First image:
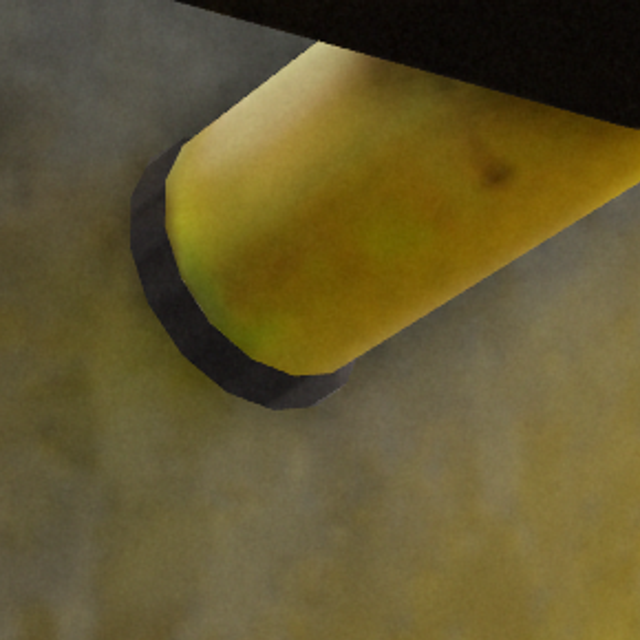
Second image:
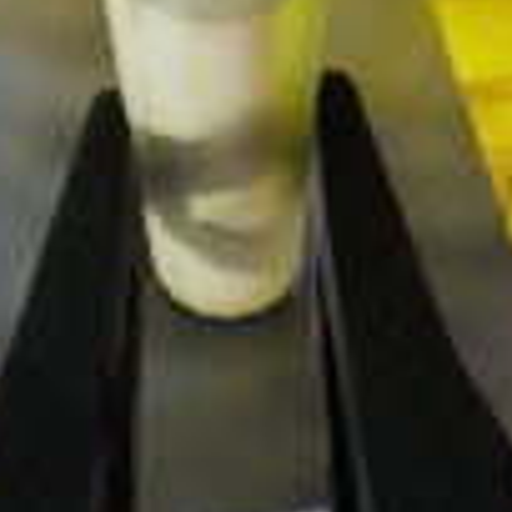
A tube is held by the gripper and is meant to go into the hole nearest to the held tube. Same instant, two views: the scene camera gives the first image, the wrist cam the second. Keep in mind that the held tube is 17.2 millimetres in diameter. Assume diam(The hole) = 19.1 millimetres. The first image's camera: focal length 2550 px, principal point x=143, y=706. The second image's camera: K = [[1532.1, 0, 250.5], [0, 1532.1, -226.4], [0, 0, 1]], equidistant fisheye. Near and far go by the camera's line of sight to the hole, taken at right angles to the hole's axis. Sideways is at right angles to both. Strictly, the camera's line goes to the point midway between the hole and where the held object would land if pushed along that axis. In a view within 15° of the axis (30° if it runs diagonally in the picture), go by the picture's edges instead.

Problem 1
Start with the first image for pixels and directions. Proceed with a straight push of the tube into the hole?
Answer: Yes. It's lined up and straight, so slide it straight in.
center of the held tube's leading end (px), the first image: x=265, y=254
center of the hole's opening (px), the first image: x=249, y=272
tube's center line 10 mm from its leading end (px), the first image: x=369, y=183
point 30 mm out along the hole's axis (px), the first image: x=582, y=40
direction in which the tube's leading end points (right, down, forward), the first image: [-0.60, 0.31, 0.74]
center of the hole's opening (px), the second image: x=228, y=250
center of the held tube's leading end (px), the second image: x=226, y=247
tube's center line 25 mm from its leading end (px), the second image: x=224, y=172
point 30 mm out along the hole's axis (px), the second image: x=229, y=162
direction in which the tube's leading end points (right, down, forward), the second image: [0.00, 0.58, 0.81]
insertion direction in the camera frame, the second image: [-0.02, 0.57, 0.82]
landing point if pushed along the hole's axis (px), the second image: x=226, y=252
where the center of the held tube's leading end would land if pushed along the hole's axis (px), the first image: x=247, y=267
